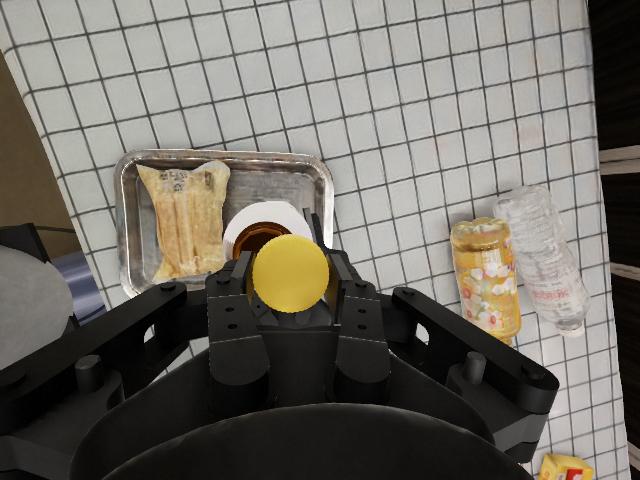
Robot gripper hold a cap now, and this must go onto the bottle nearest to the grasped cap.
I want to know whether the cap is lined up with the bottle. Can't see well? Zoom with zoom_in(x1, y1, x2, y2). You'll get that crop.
zoom_in(200, 180, 380, 360)
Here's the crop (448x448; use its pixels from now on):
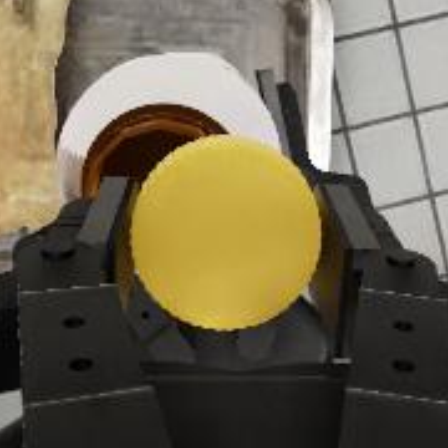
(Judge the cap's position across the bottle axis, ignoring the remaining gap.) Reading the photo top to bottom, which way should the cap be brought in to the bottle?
Toward the top
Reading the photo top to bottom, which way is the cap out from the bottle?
Toward the bottom
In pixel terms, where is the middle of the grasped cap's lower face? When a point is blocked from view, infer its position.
(226, 224)
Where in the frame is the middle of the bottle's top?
(160, 197)
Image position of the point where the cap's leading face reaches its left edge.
(133, 227)
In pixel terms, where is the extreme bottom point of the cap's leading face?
(227, 312)
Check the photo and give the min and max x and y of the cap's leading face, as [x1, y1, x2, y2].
[133, 134, 315, 311]
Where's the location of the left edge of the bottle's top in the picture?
(83, 199)
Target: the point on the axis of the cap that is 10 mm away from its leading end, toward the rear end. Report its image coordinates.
(227, 236)
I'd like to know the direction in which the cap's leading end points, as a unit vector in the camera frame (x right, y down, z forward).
[-0.12, -0.14, 0.98]
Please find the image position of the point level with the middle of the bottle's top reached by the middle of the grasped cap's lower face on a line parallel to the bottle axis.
(225, 215)
